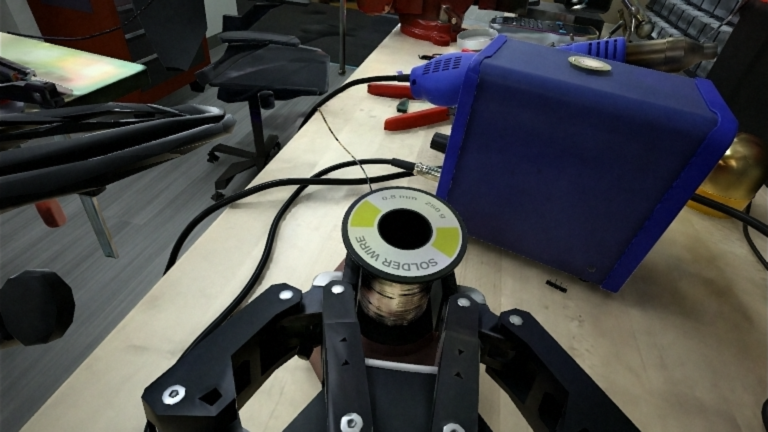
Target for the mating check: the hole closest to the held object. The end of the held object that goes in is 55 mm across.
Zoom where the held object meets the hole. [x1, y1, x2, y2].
[280, 42, 670, 432]
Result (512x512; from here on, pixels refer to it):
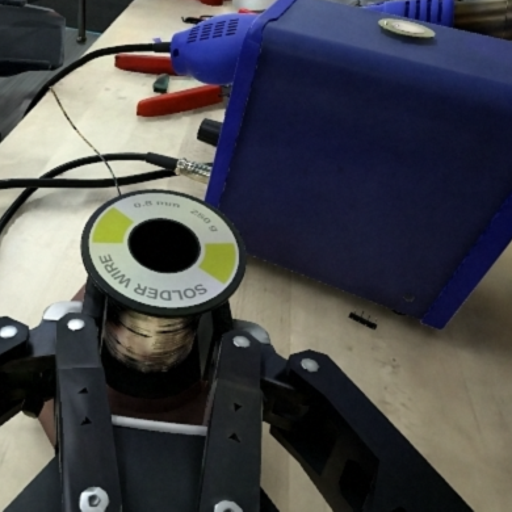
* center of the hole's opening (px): (145, 349)
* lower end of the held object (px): (147, 334)
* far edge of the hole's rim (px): (154, 298)
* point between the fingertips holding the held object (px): (155, 283)
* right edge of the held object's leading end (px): (215, 348)
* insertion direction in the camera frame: [-0.10, 0.76, 0.64]
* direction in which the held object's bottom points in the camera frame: [-0.09, 0.69, 0.72]
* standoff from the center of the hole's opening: 4.8 mm
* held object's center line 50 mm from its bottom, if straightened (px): (164, 242)
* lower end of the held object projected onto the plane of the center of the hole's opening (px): (146, 342)
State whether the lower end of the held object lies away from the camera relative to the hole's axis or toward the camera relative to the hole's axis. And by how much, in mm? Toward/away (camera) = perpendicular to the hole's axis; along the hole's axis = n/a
away, 3.5 mm
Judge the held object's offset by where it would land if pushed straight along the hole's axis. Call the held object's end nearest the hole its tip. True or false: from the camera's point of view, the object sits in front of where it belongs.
False
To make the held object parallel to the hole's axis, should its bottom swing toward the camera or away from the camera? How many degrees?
toward, 6.0°
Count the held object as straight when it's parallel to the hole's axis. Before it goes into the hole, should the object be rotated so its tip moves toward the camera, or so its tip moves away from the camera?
It should be rotated so its tip moves toward the camera.
